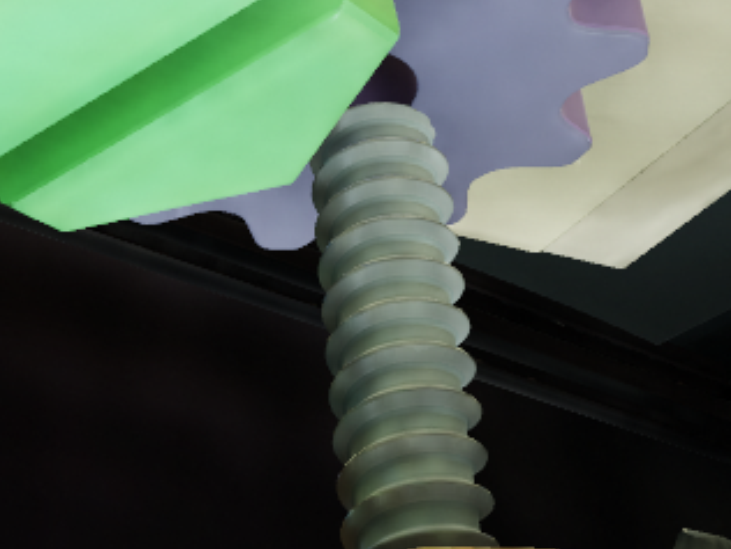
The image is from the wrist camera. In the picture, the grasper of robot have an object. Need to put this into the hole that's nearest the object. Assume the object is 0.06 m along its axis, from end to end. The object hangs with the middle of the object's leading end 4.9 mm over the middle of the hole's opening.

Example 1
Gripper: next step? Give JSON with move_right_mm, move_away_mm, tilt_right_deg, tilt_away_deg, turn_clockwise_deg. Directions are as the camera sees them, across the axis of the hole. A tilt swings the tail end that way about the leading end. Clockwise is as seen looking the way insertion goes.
{"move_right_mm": -2.0, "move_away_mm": 0.2, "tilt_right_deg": 2, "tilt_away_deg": 5, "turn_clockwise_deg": 0}
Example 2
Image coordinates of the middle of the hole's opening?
(341, 95)
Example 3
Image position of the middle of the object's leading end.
(371, 137)
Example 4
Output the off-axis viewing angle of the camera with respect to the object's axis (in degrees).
52 degrees
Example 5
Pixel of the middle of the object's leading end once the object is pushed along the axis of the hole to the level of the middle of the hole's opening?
(364, 90)
